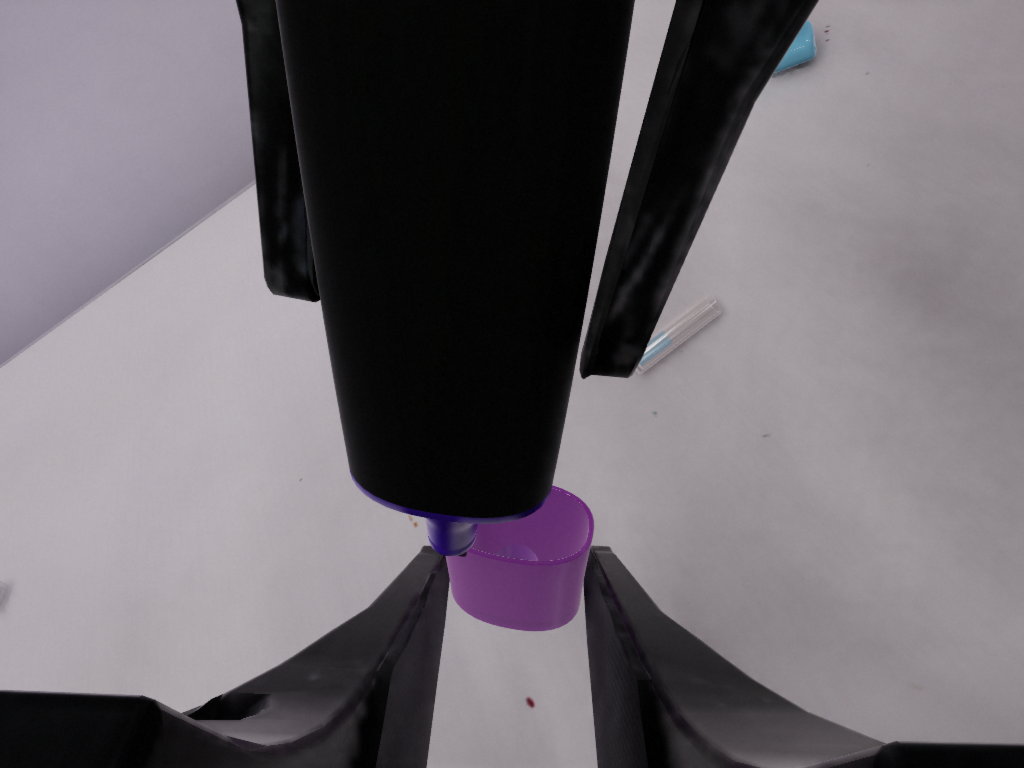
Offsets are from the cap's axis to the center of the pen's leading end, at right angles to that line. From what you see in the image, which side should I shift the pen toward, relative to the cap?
The right
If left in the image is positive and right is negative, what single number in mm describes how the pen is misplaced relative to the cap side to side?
+11.0 mm
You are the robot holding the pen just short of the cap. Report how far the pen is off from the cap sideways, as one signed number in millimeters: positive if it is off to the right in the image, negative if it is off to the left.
-11.0 mm
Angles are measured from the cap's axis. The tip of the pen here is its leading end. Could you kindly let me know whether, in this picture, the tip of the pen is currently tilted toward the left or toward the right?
The tip is tilted toward the left.
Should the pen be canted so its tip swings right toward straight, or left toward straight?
Right
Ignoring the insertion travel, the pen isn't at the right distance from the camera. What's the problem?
It's too close to the camera.
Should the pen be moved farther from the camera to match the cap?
Yes
